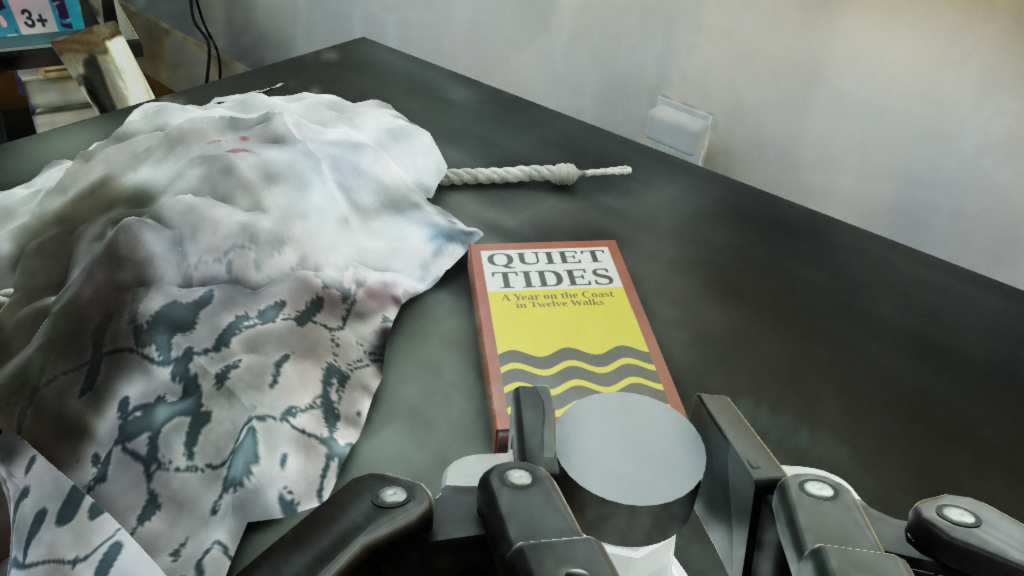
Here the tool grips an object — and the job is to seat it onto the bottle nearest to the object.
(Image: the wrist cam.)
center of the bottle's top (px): (618, 505)
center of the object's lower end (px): (620, 485)
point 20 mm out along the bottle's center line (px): (634, 435)
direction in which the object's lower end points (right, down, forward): [-0.06, 0.81, 0.58]
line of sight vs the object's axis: 41.9°
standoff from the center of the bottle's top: 1.9 mm
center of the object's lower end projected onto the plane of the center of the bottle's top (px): (619, 491)
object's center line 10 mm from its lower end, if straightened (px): (628, 451)

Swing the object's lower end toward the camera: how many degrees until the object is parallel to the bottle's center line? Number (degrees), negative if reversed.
-0.4

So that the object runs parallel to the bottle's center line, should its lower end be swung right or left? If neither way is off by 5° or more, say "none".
none

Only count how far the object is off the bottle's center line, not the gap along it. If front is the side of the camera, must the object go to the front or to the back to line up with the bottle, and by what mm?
To the front, 3.5 mm.

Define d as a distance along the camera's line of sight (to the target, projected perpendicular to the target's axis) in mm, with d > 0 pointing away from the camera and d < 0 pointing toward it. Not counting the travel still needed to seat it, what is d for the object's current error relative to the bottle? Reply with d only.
3.5
